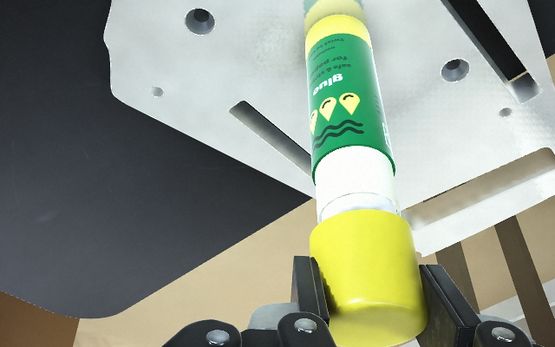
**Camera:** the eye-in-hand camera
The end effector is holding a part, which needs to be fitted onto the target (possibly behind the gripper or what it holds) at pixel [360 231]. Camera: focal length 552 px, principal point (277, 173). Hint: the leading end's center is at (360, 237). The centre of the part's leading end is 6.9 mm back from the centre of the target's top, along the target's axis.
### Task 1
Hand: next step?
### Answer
Swing the part's rear end 5 degrees toward the camera, pivoting on its leading end. Shift the part 5.5 mm away from the camera. Then slide it straight on.

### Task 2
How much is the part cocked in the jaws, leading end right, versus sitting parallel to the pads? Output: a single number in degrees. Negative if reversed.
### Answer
-2

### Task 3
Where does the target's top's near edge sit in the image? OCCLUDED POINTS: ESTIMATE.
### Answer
(357, 206)

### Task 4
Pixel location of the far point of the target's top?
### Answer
(363, 253)

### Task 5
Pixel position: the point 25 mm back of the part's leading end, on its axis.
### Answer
(369, 314)

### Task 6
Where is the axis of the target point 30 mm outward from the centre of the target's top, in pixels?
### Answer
(370, 314)

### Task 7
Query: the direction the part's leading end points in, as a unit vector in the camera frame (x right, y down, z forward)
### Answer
[-0.01, -0.78, 0.63]

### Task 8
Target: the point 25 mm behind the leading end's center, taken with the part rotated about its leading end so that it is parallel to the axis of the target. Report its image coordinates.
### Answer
(368, 310)

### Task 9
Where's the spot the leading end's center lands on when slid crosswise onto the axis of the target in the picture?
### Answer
(362, 248)

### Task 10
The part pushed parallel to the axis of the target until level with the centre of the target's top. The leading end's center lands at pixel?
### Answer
(358, 220)
